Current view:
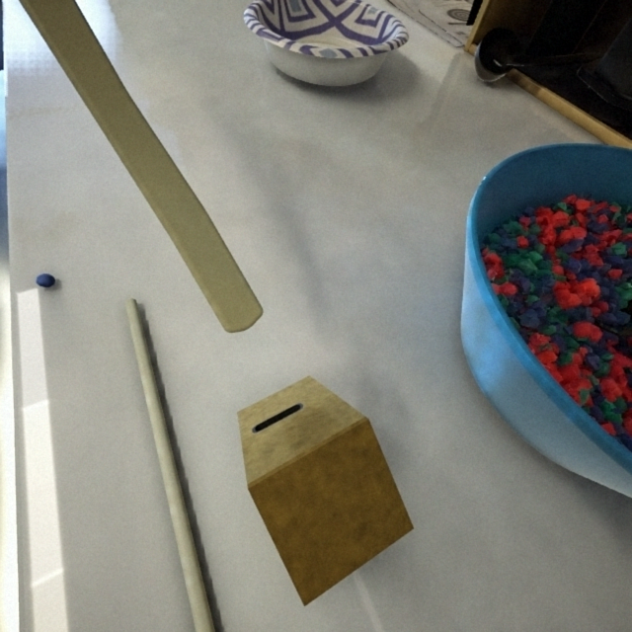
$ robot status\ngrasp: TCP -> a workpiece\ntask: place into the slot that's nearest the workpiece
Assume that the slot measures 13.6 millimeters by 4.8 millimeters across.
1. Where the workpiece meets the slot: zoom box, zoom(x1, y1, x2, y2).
zoom(90, 230, 380, 520)
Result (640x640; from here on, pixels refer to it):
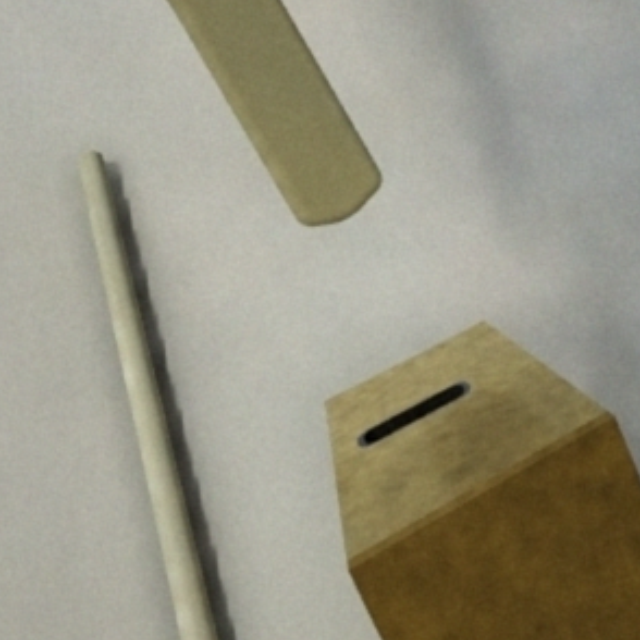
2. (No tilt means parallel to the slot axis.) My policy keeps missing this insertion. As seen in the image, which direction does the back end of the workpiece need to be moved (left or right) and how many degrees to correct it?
Right, 5 degrees
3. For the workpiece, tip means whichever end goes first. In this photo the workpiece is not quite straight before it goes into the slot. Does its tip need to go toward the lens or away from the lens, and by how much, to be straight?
Toward the lens, 9°
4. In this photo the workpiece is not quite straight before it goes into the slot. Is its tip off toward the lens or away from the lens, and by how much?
Away from the lens, 9°
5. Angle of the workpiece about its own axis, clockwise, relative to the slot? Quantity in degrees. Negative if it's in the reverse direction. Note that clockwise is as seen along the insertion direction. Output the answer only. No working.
-8
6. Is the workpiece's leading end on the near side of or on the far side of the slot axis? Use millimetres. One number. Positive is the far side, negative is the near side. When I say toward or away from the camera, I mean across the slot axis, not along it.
4
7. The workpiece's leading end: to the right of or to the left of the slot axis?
right
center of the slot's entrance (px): [414, 413]
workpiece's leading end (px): [351, 216]
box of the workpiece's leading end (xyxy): [315, 196, 385, 237]
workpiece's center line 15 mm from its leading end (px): [292, 108]
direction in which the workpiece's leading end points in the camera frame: [0.41, 0.87, 0.30]
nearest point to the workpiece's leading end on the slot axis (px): [330, 227]
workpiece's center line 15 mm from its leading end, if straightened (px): [301, 105]
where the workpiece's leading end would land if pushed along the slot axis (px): [430, 394]
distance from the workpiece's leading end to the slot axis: 4 mm
